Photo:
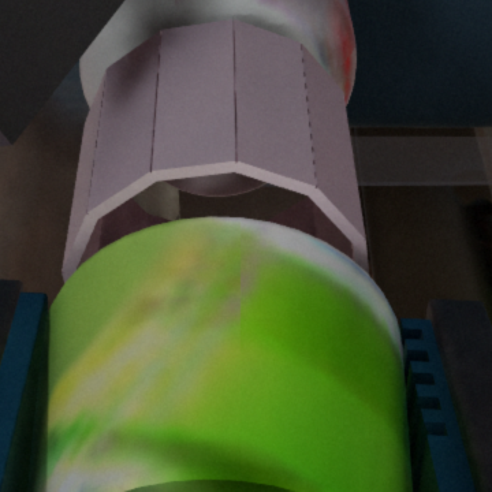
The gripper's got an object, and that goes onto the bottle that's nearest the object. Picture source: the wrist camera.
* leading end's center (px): (220, 352)
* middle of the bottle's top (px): (217, 287)
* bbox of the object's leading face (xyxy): [42, 212, 400, 469]
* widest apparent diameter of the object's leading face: 358 px
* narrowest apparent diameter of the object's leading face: 257 px
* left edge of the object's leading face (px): (43, 348)
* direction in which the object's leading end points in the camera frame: [0.07, -0.60, 0.79]
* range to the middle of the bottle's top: 13.9 cm
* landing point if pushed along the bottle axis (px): (220, 338)
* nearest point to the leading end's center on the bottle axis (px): (217, 301)
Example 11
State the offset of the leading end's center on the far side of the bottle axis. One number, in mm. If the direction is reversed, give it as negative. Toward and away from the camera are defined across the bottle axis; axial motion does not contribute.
7.7
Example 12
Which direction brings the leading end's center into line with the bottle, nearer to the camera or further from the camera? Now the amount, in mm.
nearer, 7.7 mm
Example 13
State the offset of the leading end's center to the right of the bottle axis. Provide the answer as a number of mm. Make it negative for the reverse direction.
0.4
